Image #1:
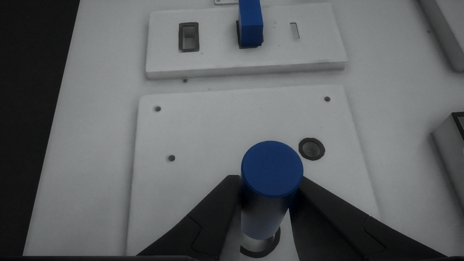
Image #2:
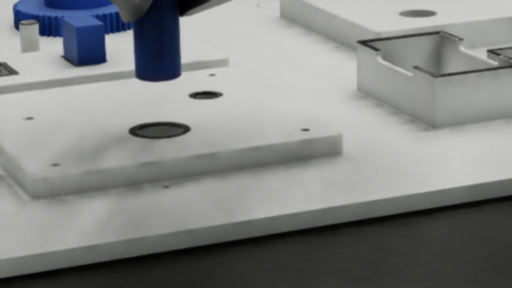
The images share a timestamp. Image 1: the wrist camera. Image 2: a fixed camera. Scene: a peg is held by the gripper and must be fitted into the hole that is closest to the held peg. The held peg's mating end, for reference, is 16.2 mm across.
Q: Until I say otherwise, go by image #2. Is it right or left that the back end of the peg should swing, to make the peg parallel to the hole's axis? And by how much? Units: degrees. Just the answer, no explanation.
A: 0°
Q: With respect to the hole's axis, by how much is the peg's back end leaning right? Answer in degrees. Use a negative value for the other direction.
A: 0
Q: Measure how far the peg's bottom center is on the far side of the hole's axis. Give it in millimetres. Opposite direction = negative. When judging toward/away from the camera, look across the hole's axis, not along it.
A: 0
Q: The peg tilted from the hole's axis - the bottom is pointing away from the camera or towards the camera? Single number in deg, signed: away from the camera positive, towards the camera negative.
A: 0
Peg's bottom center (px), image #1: (259, 218)
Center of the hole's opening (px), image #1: (255, 231)
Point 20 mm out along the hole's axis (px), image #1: (258, 218)
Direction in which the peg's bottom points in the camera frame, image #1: [0.00, 0.49, 0.87]
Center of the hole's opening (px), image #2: (159, 130)
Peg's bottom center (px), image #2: (158, 76)
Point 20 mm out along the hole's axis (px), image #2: (157, 74)
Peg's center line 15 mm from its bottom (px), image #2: (156, 34)
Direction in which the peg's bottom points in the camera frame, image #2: [0.03, 0.96, 0.28]
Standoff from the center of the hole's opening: 19 mm
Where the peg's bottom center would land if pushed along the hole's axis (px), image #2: (160, 129)
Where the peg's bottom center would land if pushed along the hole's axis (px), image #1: (256, 230)
